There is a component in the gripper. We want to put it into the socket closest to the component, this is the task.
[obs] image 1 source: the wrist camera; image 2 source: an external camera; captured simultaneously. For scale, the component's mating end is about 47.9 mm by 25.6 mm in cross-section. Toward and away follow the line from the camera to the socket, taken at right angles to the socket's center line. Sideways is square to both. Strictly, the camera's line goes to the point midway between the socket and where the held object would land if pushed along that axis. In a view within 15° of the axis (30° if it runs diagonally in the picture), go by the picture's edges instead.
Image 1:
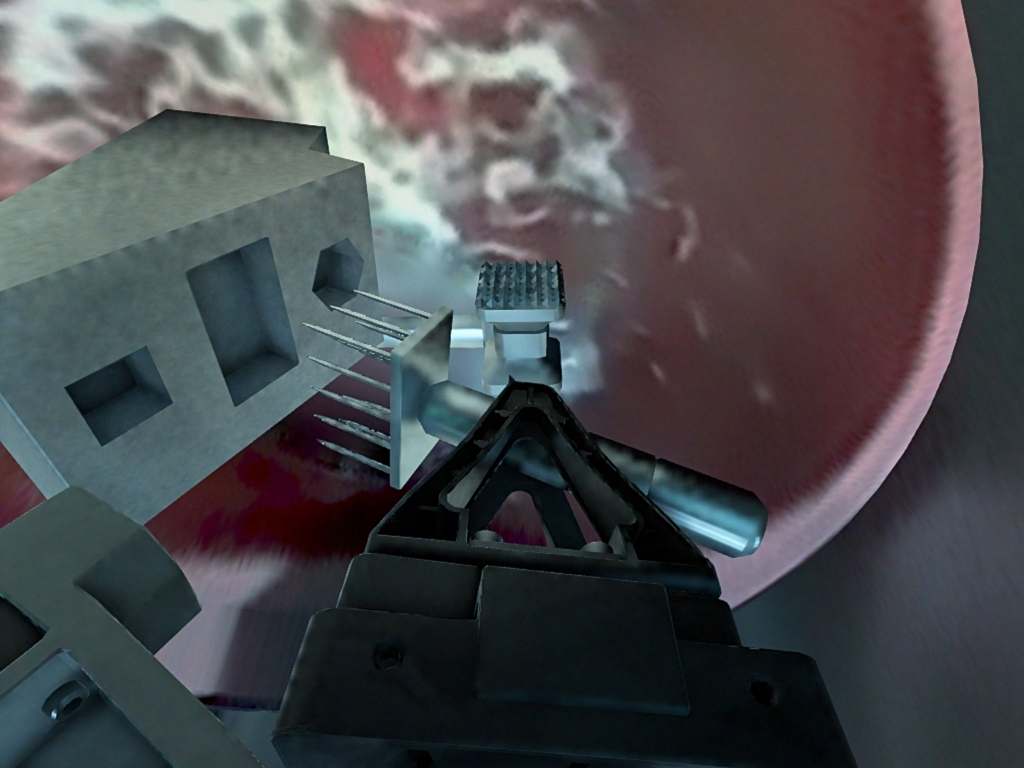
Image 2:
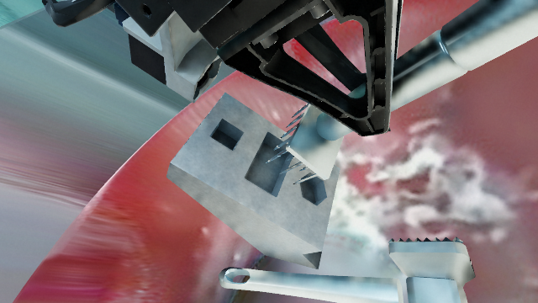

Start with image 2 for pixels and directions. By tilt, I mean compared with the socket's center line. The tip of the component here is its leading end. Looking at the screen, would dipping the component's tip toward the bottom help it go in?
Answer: Yes
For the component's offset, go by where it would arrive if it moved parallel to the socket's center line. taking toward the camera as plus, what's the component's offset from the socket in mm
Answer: +4 mm
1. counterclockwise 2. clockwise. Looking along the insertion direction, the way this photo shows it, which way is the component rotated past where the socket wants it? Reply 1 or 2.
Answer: 2
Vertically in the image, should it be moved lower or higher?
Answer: Higher
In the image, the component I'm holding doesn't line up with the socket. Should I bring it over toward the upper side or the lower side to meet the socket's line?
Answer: upper
